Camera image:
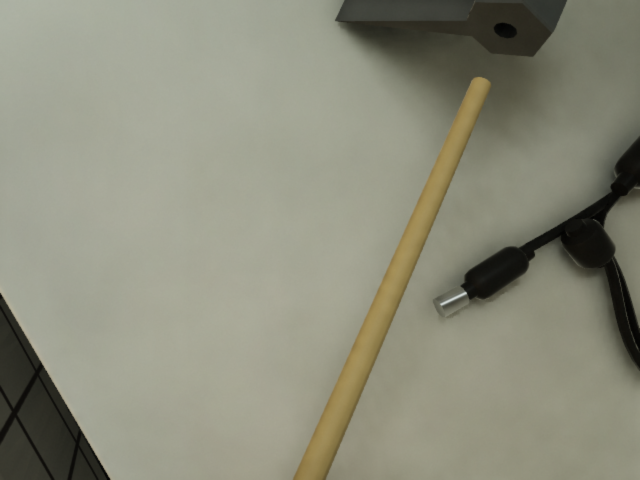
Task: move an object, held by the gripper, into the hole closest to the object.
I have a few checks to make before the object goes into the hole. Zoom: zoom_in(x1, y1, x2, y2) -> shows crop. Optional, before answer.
zoom_in(330, 0, 630, 300)
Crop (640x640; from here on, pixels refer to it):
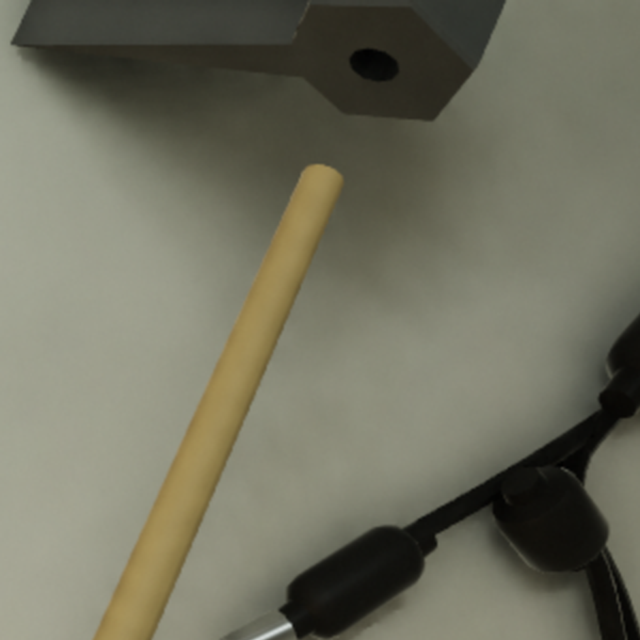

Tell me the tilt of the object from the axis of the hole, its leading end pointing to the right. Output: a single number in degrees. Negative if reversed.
0

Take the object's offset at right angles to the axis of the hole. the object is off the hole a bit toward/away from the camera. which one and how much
toward, 3.9 mm

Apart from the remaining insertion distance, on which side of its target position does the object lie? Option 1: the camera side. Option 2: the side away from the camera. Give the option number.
1

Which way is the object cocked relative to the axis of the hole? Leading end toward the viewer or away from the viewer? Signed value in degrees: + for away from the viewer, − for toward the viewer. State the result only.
5

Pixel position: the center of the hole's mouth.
(373, 65)

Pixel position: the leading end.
(323, 178)

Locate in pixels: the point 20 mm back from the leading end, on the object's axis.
(251, 343)

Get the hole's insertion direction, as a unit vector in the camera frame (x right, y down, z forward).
[0.42, -0.90, 0.11]

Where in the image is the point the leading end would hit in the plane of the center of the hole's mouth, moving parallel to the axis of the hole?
(382, 43)

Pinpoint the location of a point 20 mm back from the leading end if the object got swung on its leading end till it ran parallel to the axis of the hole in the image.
(247, 349)
